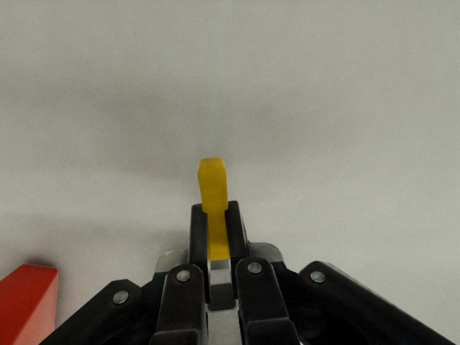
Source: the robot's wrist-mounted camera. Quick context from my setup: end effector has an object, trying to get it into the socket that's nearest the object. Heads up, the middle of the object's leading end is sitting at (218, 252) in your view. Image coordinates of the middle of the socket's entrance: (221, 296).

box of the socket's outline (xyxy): [207, 282, 236, 311]

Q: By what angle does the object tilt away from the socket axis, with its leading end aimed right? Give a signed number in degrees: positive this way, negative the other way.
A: 1

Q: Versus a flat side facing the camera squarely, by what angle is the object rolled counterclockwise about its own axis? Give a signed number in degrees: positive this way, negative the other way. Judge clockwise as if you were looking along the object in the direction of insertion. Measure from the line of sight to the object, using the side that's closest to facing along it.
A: -2
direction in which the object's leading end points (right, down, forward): [0.04, 0.84, 0.54]
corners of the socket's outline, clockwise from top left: (207, 285), (233, 282), (236, 309), (207, 311)
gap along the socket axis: 24.9 mm

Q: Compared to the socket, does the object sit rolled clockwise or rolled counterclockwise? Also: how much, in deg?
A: 2° clockwise

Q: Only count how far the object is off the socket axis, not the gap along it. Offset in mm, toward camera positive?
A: -6.2 mm

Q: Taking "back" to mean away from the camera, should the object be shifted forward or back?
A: forward
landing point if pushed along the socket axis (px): (220, 286)

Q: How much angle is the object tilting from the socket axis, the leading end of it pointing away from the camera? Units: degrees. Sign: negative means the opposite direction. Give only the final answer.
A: 3

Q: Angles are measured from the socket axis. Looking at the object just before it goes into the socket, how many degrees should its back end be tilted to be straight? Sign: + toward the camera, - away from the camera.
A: -3°
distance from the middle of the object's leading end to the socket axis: 6.2 mm
